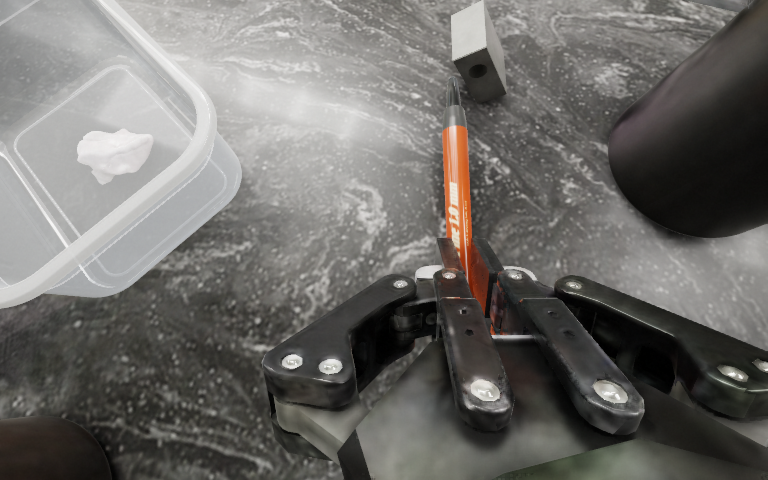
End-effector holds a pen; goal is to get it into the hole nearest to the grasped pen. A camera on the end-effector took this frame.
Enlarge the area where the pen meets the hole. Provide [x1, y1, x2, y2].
[410, 0, 540, 130]
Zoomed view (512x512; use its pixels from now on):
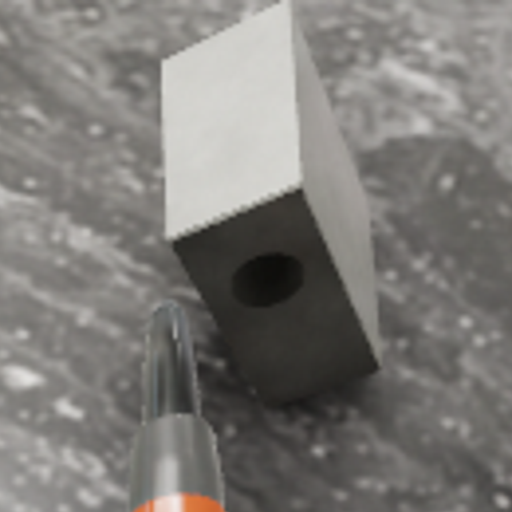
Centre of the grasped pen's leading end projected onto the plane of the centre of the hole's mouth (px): (165,266)
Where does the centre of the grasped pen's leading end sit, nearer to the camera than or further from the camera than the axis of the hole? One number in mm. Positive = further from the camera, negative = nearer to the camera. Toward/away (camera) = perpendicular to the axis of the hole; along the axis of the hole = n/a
-6.3
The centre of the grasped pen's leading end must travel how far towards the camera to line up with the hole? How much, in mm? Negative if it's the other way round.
-6.3
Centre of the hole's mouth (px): (267,281)
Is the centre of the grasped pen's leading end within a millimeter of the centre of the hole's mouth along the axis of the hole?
No
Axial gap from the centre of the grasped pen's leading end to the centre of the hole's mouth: 6.6 mm
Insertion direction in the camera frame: [0.02, -0.96, 0.27]
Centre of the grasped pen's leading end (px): (166,303)
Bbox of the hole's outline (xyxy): [229, 253, 304, 307]
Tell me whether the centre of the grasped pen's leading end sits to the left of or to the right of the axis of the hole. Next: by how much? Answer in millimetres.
14.5 mm left
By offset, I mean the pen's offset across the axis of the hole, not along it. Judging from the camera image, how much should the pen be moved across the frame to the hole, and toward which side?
14.5 mm toward the right
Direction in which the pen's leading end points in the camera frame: [0.02, -0.96, 0.27]
